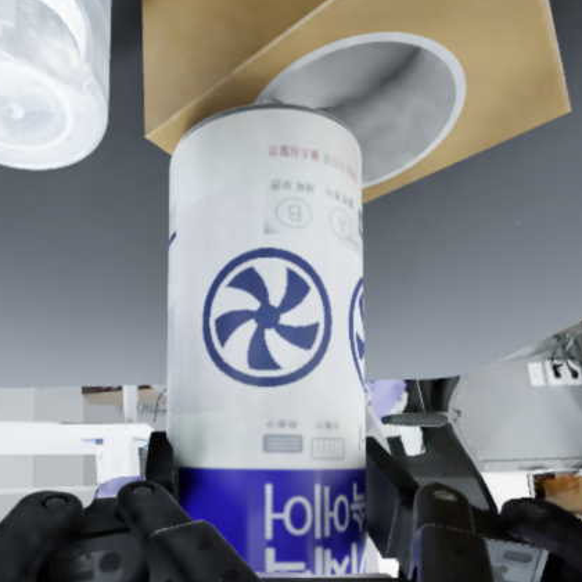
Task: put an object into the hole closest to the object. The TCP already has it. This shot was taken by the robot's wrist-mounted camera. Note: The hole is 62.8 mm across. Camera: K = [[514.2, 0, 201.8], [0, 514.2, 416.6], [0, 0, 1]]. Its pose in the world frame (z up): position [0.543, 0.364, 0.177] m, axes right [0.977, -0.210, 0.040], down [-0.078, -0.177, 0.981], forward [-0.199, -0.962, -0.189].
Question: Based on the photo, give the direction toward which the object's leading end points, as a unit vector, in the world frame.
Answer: [0.07, 0.10, -0.99]
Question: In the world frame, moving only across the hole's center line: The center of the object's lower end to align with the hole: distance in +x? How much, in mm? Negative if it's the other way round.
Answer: 27.6
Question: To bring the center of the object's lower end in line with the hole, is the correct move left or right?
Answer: Right
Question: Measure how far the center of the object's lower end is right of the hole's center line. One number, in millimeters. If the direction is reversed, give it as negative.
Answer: -27.4
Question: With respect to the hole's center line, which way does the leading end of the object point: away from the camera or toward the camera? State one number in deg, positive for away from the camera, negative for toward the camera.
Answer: -5.8
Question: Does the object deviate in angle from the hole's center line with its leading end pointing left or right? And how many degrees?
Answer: Right, 4.4 degrees
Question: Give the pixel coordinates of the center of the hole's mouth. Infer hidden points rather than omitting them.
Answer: (348, 129)
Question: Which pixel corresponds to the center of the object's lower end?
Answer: (263, 162)
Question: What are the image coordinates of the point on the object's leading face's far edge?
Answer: (274, 205)
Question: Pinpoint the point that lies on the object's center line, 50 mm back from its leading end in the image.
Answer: (263, 314)
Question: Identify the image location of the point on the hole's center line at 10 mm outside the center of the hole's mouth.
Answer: (351, 157)
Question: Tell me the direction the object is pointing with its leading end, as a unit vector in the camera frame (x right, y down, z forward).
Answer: [0.01, -1.00, 0.07]
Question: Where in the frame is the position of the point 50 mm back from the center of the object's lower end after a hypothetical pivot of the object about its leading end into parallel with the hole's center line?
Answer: (273, 308)
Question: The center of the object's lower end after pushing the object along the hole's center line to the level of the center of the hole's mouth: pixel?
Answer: (261, 138)
